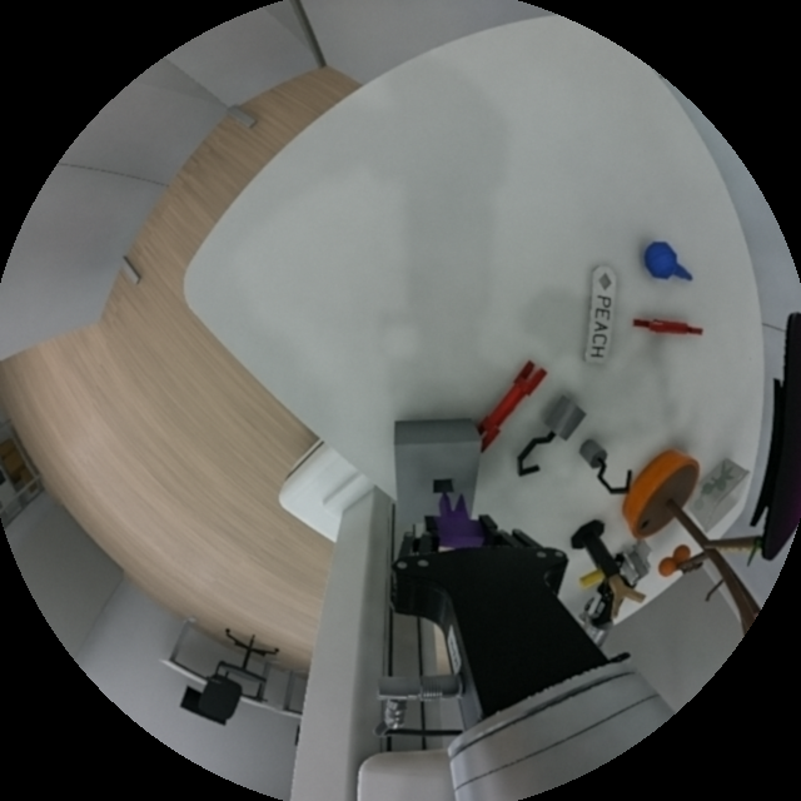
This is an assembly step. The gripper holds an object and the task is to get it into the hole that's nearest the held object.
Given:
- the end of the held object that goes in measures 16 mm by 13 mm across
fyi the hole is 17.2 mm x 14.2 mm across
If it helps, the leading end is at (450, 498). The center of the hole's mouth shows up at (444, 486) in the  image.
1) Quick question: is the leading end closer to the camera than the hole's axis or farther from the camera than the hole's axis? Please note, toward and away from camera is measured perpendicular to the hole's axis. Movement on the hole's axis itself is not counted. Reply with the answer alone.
farther
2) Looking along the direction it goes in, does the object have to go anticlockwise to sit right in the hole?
Yes
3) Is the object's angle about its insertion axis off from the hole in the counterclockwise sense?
No.
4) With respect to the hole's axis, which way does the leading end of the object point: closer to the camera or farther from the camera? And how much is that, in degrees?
0.1 deg closer
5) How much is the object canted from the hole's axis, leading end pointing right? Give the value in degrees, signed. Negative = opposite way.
0.2
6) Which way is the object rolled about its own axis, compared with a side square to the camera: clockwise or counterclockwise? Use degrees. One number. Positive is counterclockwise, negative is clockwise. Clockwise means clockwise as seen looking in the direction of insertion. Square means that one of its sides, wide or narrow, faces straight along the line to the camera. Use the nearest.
-25.6
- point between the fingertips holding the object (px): (456, 528)
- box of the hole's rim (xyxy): [432, 478, 455, 493]
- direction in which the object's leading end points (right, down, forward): [0.00, -0.38, 0.93]
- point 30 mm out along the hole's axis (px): (449, 512)
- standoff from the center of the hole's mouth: 0.0086 m
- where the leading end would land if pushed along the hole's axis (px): (449, 491)
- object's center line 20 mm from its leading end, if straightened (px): (454, 517)
